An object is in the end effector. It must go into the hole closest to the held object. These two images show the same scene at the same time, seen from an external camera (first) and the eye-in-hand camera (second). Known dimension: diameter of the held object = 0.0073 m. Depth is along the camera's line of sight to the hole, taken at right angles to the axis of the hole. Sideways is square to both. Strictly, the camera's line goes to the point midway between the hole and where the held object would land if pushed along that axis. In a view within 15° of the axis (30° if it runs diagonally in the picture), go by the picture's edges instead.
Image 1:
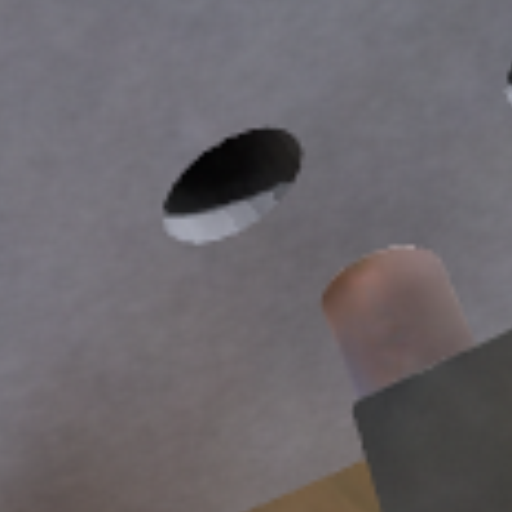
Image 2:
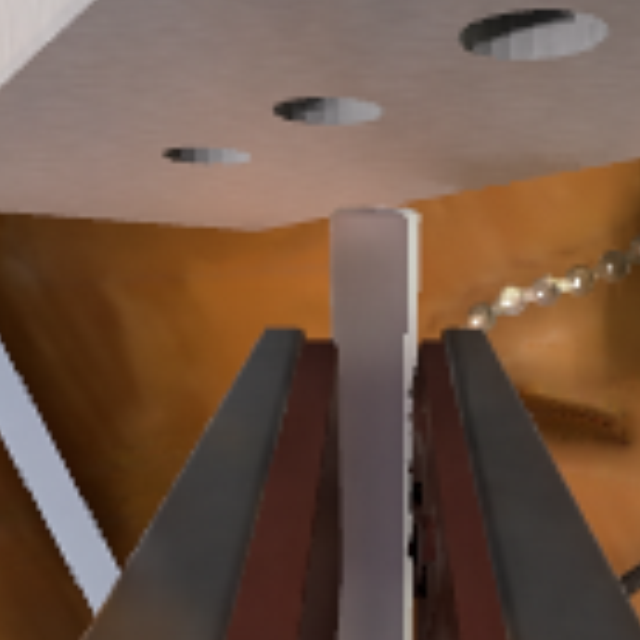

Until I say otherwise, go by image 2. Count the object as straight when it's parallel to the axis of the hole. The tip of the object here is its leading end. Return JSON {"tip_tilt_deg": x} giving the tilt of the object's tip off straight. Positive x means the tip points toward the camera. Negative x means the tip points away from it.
{"tip_tilt_deg": 12}
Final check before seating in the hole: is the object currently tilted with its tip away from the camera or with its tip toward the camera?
It is tilted with its tip 12° toward the camera.
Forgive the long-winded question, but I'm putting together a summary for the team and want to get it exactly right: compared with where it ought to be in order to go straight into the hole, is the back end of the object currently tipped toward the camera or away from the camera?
Away
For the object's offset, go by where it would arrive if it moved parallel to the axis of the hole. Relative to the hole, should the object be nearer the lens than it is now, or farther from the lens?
Farther
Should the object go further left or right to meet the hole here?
left
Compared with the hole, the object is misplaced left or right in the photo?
Right
